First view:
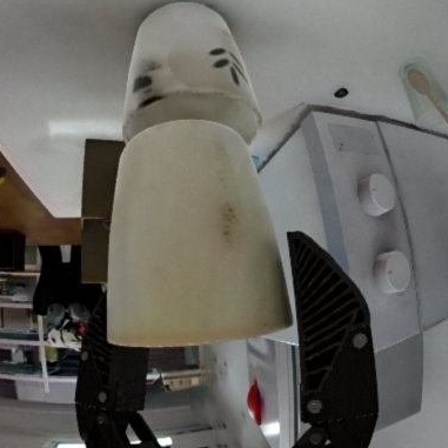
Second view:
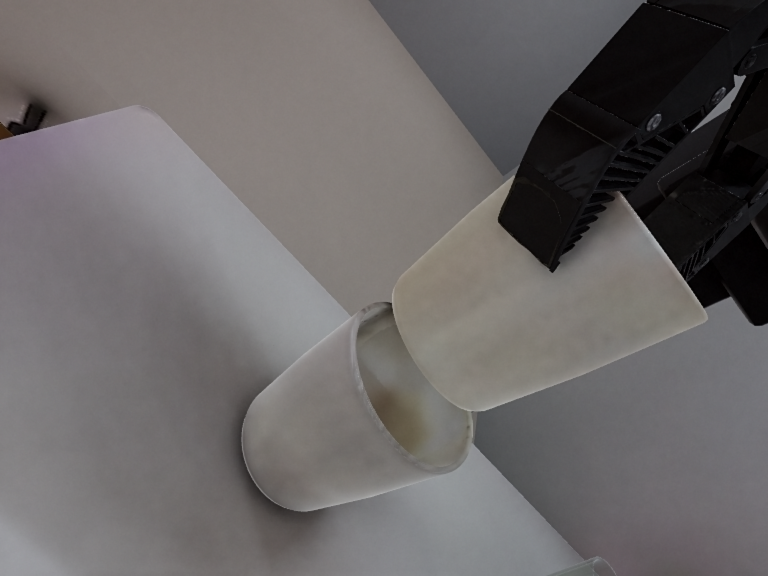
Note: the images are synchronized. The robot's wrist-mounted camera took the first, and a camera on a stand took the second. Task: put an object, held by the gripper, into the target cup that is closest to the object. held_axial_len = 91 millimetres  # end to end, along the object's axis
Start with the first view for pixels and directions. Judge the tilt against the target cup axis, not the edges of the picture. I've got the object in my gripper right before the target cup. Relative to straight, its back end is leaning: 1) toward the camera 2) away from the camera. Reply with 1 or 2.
1

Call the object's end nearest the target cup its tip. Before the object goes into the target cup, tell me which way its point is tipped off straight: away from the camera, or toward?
Away

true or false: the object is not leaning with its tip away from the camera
false

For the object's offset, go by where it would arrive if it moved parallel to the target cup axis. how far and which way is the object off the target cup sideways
5.8 mm left

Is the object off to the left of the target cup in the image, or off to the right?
It's off to the left.

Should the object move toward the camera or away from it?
away

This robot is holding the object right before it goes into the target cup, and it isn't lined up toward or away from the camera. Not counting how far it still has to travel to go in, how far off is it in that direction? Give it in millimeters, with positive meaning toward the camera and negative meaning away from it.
+8.1 mm

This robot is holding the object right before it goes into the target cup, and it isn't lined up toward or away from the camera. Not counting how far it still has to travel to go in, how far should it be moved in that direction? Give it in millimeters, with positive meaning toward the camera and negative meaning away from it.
-8.1 mm
